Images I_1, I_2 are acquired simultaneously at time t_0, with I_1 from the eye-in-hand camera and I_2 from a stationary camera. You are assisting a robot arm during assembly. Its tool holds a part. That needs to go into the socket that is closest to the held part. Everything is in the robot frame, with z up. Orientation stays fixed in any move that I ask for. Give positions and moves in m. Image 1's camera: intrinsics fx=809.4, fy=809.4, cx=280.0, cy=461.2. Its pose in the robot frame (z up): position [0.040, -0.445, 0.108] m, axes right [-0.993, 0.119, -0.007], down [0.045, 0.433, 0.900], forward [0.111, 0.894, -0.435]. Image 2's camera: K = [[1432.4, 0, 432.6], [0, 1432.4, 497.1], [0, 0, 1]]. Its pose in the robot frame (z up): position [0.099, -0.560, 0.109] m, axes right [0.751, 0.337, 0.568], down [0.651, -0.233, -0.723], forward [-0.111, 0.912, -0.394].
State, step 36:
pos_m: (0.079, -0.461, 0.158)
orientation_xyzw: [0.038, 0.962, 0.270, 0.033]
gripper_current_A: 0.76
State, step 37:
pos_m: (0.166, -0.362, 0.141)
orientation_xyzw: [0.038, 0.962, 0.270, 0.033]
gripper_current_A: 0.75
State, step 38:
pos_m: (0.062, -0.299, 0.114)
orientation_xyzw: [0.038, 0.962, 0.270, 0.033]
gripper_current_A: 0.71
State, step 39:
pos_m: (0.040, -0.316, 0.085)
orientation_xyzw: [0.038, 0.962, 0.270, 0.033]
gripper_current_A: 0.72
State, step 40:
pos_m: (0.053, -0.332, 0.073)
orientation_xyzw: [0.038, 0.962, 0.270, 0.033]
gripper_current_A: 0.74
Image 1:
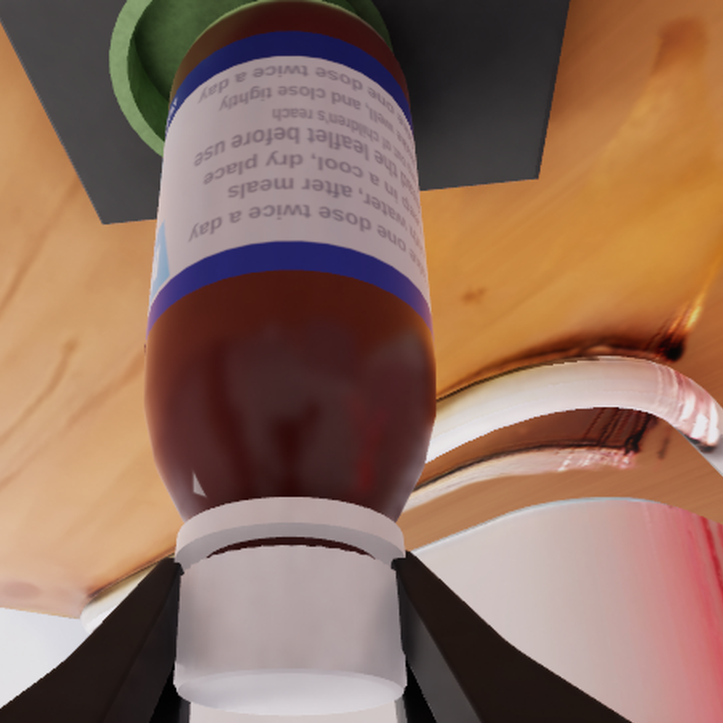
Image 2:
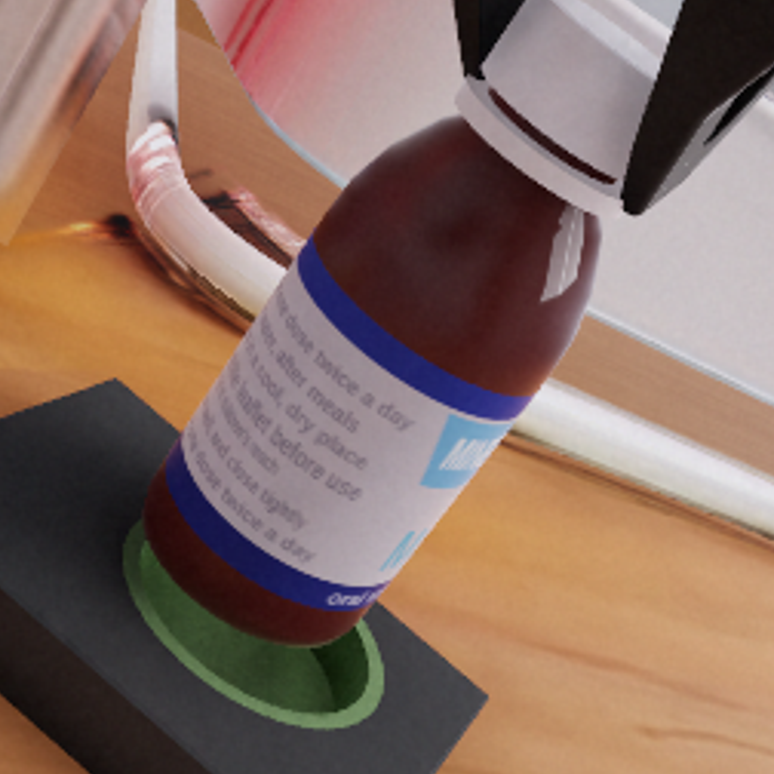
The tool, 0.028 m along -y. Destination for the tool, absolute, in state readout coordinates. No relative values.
(0.053, -0.360, 0.073)

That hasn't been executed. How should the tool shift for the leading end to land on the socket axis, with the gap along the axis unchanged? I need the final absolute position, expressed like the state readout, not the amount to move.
(0.060, -0.332, 0.073)

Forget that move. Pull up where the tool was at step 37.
(0.166, -0.362, 0.141)
